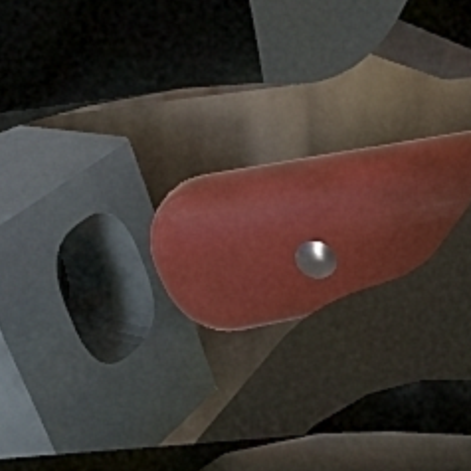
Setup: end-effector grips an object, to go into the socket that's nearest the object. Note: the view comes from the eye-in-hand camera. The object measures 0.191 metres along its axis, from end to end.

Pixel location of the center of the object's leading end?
[164, 263]
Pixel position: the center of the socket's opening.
[107, 288]
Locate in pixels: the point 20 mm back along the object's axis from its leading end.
[338, 232]
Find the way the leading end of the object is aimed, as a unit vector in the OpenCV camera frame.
[-0.96, 0.18, 0.22]
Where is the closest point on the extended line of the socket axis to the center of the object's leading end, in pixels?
[173, 302]
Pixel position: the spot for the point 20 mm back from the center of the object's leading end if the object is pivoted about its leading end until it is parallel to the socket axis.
[310, 290]
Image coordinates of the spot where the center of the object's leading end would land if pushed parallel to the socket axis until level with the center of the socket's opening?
[99, 251]
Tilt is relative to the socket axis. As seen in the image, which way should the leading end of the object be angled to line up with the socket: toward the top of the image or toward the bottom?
top
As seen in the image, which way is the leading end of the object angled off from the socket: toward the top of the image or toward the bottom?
bottom
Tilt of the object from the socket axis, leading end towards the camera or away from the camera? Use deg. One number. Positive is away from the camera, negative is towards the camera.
-14
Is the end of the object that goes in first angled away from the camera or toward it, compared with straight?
toward
